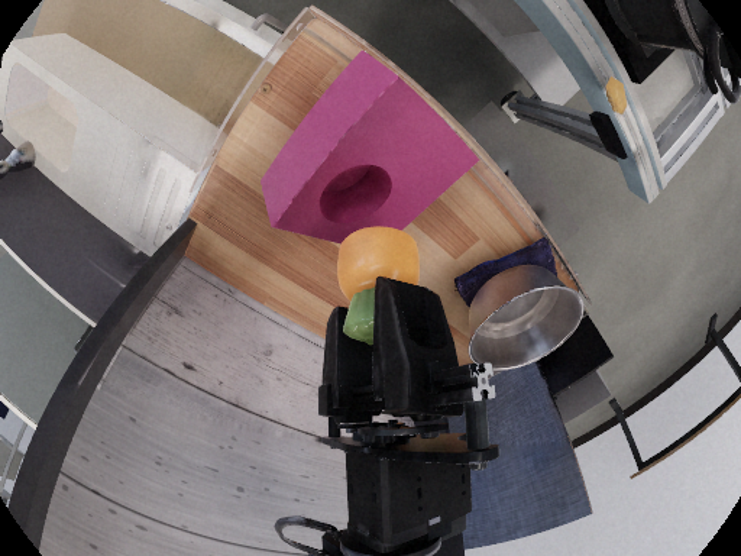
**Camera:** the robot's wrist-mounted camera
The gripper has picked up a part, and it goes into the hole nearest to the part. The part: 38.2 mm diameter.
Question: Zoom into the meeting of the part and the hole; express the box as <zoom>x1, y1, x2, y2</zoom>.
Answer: <zoom>240, 90, 440, 290</zoom>
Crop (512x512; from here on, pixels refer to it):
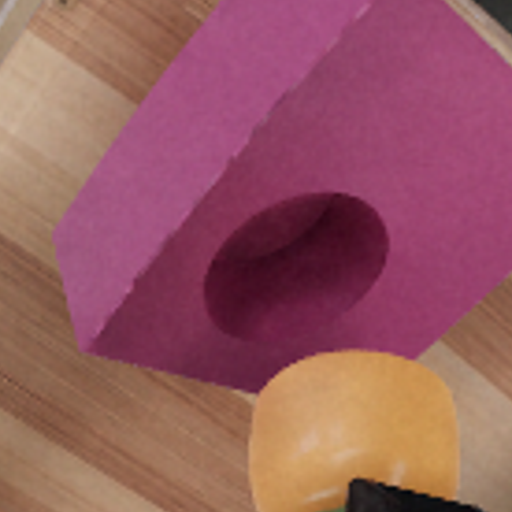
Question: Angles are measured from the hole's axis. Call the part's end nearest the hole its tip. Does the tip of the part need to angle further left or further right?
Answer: Further left
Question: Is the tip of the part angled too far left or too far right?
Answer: Too far right
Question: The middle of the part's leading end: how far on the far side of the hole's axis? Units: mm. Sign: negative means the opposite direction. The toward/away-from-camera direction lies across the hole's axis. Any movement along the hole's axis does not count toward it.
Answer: 8.9
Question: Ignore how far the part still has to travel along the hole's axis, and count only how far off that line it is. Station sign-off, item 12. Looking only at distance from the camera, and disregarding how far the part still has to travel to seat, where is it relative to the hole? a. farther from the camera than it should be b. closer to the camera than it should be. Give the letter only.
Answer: a
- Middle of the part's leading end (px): (353,408)
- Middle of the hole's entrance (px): (297,272)
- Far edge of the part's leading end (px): (375,456)
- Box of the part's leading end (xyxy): [254, 347, 453, 457]
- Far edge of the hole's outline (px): (325,325)
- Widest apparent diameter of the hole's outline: 199 px
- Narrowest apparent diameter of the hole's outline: 131 px
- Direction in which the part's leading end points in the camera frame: [-0.01, -0.89, 0.46]
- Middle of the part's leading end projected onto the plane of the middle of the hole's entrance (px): (299,304)
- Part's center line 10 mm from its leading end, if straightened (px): (375,451)
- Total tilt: 22 deg
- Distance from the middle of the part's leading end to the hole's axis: 9.3 mm
